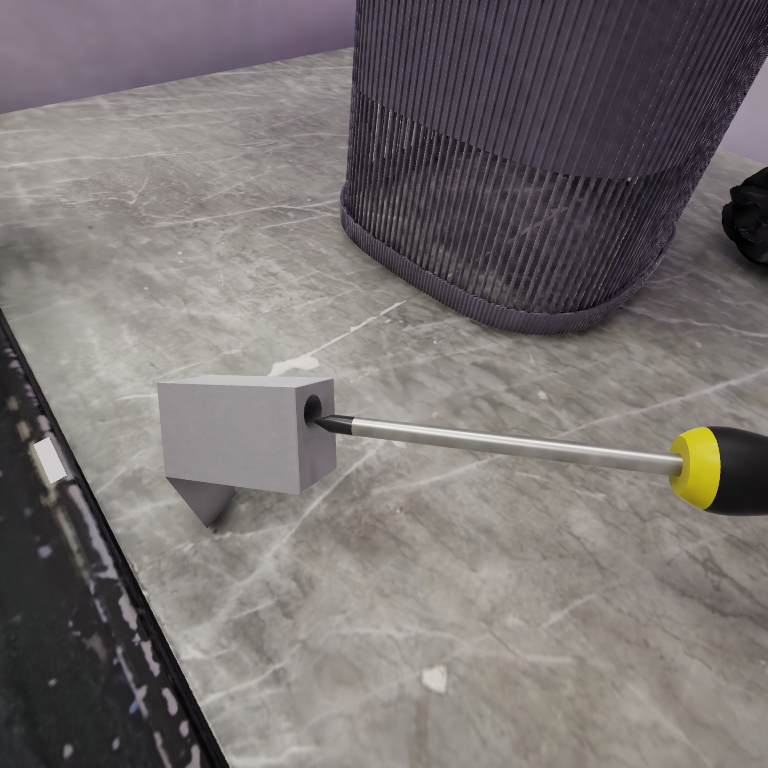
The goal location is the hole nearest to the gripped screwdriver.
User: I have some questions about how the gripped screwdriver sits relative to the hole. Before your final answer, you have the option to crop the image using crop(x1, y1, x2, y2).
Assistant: crop(270, 350, 410, 490)
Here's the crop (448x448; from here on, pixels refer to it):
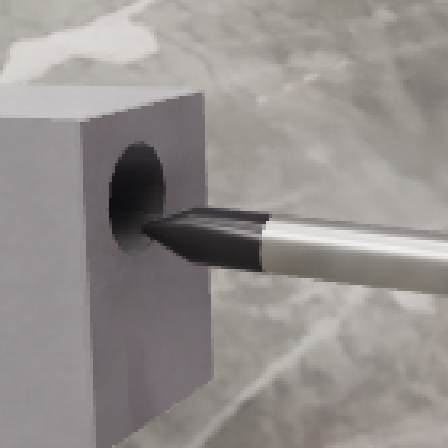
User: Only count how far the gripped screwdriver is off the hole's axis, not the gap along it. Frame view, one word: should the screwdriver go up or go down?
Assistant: up
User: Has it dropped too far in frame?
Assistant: Yes
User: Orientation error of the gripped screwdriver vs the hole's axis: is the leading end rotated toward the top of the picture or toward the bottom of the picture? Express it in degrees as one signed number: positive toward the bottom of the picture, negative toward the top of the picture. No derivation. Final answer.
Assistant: -3
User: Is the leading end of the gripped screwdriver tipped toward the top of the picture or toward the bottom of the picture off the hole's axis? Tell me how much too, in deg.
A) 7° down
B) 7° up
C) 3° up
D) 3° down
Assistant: C
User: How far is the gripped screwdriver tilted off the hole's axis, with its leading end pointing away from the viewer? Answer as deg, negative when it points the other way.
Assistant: -3
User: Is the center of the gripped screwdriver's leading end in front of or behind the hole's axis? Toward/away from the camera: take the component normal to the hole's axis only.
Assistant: in front
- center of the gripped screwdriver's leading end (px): [143, 228]
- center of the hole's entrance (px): [138, 198]
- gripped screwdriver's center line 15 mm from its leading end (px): [281, 244]
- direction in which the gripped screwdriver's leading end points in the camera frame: [-0.95, -0.08, 0.30]
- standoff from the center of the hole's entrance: 3.3 mm
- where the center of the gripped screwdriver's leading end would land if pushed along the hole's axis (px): [115, 226]
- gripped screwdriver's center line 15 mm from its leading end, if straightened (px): [278, 237]
